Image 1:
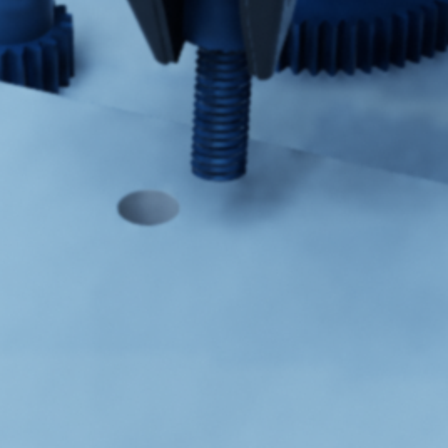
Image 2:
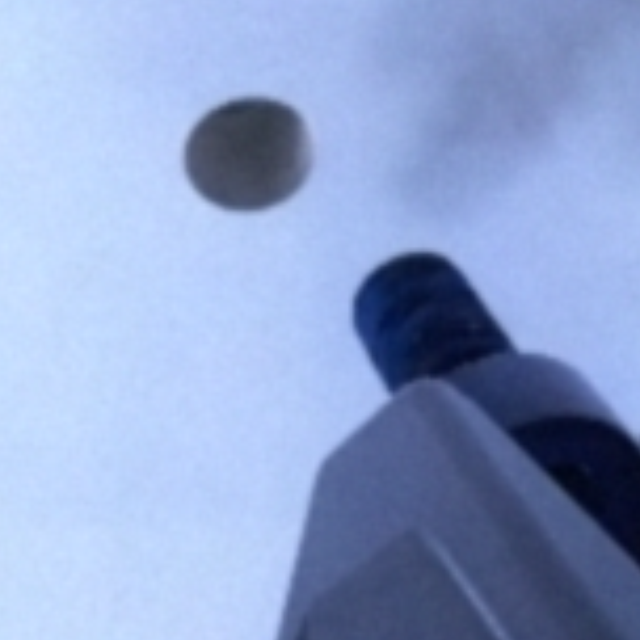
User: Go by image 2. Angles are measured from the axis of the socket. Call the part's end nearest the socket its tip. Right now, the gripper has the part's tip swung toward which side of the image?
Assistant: Left
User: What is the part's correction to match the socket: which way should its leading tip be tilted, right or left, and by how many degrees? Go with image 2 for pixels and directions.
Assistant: Right, 6 degrees
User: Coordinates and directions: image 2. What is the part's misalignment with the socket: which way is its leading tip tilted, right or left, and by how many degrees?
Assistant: Left, 6 degrees
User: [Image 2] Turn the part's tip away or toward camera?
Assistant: toward
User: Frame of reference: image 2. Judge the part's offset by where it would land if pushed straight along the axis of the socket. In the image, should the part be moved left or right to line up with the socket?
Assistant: Left
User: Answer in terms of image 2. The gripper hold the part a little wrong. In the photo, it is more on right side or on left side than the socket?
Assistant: Right side
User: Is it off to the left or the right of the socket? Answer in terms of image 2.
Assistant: right
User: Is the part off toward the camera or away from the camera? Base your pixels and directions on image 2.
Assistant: away from the camera
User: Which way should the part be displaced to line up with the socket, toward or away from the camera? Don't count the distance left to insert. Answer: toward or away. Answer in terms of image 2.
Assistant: toward
